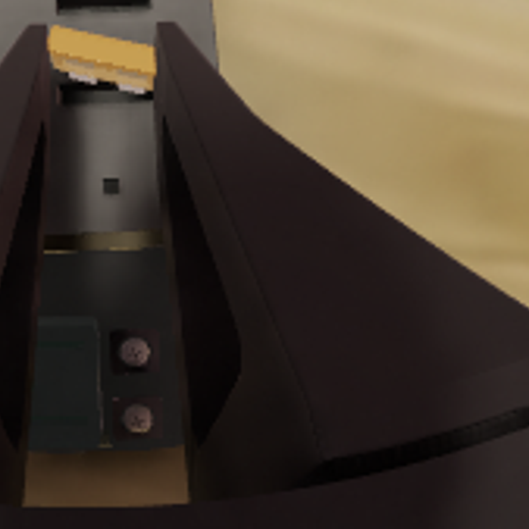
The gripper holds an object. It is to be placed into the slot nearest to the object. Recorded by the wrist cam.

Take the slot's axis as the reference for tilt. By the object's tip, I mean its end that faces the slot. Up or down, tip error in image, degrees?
Down 9°

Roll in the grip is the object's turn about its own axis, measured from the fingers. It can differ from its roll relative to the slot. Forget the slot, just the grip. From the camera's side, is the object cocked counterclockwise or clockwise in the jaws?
clockwise

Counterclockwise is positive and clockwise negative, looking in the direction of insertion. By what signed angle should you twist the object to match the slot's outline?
+16°

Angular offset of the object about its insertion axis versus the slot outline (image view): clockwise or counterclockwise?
clockwise

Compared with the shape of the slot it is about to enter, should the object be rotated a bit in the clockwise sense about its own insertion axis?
No
